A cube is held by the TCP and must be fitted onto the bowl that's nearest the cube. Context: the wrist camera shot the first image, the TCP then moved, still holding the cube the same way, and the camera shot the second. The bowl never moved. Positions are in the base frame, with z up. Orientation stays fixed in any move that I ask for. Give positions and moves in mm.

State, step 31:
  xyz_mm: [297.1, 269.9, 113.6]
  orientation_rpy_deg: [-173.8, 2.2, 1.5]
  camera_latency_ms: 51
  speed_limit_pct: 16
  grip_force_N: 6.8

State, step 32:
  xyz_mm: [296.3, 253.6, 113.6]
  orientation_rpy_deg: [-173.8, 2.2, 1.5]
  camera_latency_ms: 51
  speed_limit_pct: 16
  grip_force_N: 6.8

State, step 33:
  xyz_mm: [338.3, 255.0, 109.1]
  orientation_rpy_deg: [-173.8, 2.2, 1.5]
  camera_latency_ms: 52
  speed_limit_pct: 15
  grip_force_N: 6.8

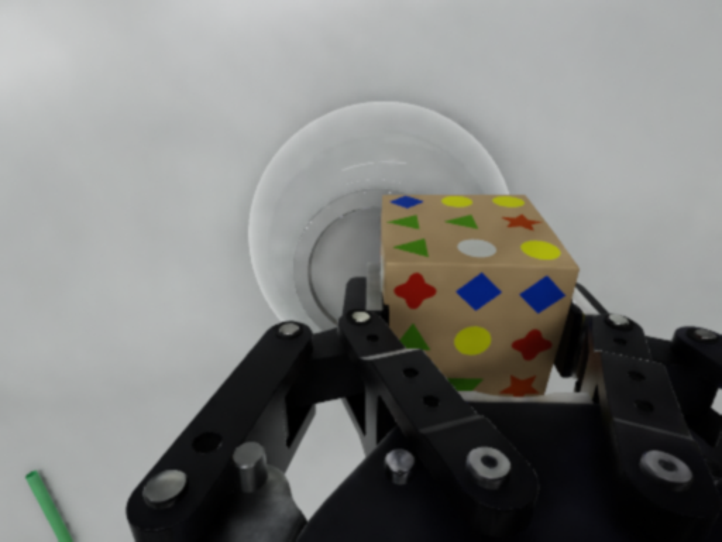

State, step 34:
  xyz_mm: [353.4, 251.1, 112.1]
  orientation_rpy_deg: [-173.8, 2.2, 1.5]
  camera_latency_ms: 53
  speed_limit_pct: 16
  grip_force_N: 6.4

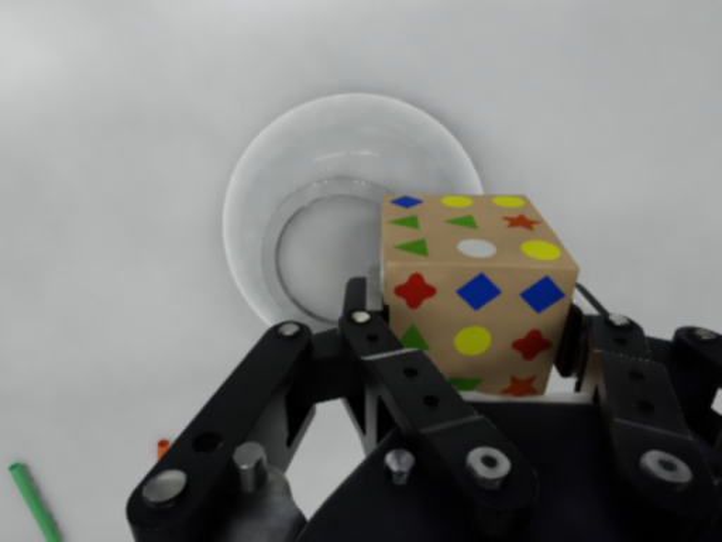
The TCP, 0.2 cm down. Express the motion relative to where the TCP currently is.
[0.0, 0.0, -2.0]
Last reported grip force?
6.4 N
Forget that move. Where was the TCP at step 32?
[296.3, 253.6, 113.6]
